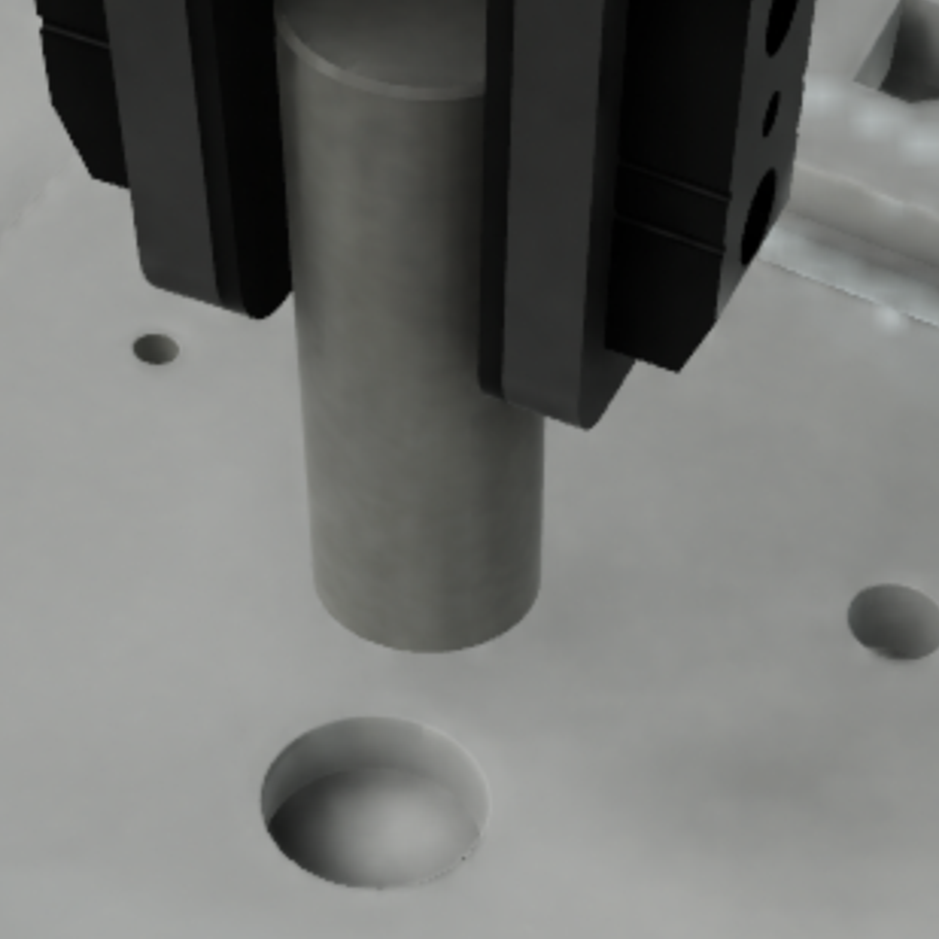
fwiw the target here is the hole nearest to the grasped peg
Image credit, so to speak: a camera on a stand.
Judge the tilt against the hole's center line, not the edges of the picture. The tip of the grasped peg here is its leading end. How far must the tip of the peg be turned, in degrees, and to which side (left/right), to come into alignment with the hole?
3 degrees, left
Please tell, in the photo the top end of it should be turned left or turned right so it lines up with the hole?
right
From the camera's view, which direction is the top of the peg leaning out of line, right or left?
Left
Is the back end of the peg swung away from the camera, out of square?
Yes
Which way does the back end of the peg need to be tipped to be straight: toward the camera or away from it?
The back end needs to be tipped toward the camera.
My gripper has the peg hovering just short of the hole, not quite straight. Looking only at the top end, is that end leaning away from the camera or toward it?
Away from the camera.
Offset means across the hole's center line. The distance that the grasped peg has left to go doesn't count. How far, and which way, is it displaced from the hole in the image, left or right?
2.9 mm right
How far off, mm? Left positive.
-2.9 mm
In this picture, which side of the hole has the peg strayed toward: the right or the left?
It has strayed toward the right.
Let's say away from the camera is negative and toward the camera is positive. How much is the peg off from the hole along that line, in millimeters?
-1.9 mm
